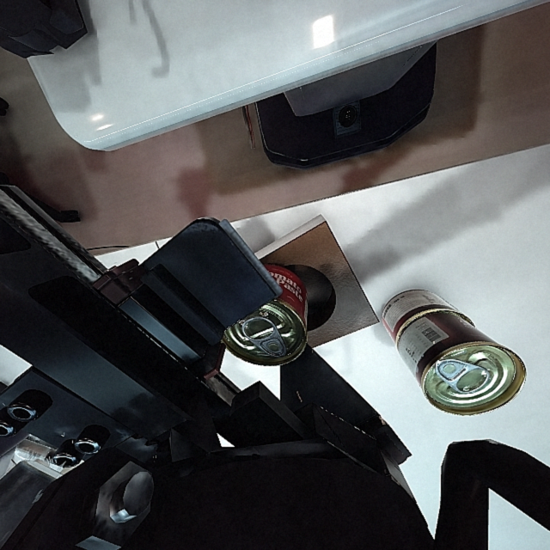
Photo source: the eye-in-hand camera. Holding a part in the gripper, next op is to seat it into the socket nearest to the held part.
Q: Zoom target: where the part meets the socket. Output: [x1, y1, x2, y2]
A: [170, 160, 390, 380]
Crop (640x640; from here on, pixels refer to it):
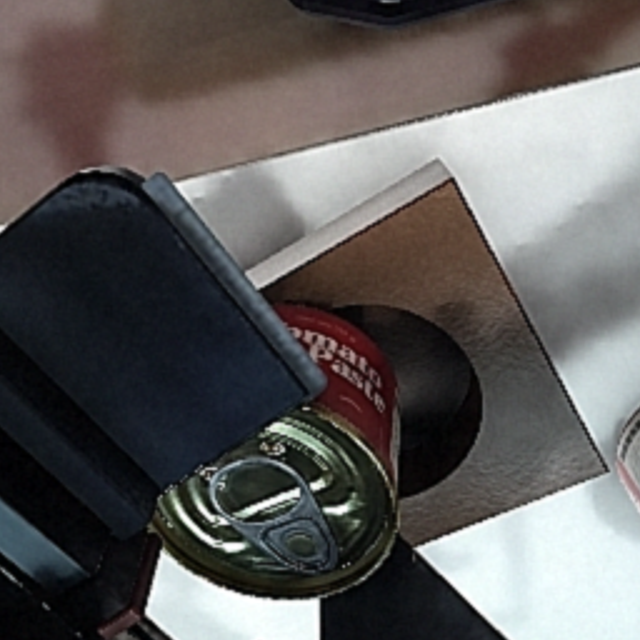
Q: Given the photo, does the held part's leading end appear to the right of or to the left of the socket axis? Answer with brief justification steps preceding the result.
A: Leading end at (294, 395), socket at (367, 409)
Gap along the axis ≈ 3.9 mm
Pushed straight in, it lands at (296, 388)
Its miss has a component of 73.6 px to the left
Scale that way ≈ 3.93 px/mm
Offset = 73.6 / 3.93 = 18.7 mm
So: Left
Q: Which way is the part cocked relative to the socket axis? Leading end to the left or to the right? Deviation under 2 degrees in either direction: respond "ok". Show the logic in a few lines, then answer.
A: Leading end at (294, 395)
30 mm back along its center line: (268, 478)
If it were straight, that would be at (273, 463)
The difference has a component of 3.0 px to the left
At about 4.86 px/mm, that's 3.0 / 4.86 = 0.6 mm
Its rear end leans asin(0.6 / 30) = 1° that way, so its leading end points to the right
So: ok
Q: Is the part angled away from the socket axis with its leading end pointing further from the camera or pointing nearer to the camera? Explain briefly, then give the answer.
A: If it were straight, the part would be seen about 28° from end-on
It's seen about 37° from end-on
Its rear end leans 37 - 28 = 9° further from the camera, so its leading end points nearer to the camera
So: Nearer
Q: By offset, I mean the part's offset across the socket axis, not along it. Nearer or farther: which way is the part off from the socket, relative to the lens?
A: Nearer
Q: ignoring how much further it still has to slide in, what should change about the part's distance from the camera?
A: make it farther
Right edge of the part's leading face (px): (397, 417)
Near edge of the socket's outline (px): (390, 306)
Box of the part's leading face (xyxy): [194, 302, 399, 475]
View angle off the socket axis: 28 degrees
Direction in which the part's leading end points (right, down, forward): [0.17, -0.48, 0.86]
